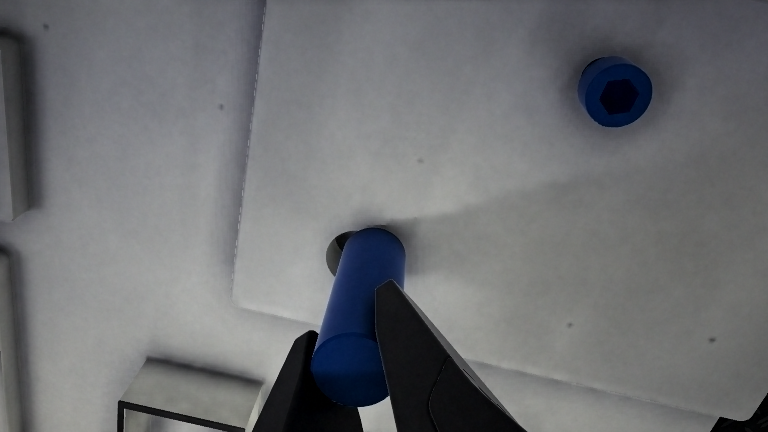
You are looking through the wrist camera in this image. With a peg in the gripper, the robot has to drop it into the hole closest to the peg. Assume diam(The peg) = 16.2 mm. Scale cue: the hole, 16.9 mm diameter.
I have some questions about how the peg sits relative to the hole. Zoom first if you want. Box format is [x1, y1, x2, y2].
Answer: [240, 132, 540, 432]
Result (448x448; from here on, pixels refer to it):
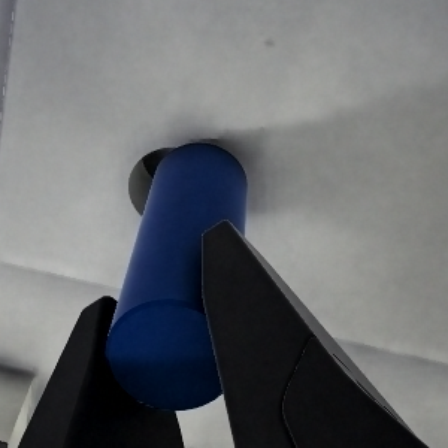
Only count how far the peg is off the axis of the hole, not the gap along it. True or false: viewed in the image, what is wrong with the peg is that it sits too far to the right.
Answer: True
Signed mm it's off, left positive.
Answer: -3.9 mm
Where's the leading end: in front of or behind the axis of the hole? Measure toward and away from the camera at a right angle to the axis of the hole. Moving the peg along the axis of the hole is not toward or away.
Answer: in front
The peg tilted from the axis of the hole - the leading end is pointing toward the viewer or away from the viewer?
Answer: away
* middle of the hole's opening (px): (176, 190)
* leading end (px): (200, 185)
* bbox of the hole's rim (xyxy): [128, 147, 223, 230]
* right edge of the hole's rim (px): (223, 201)
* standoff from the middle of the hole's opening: 1.8 mm
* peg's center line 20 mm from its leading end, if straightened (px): (187, 250)
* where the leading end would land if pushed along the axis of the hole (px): (201, 179)
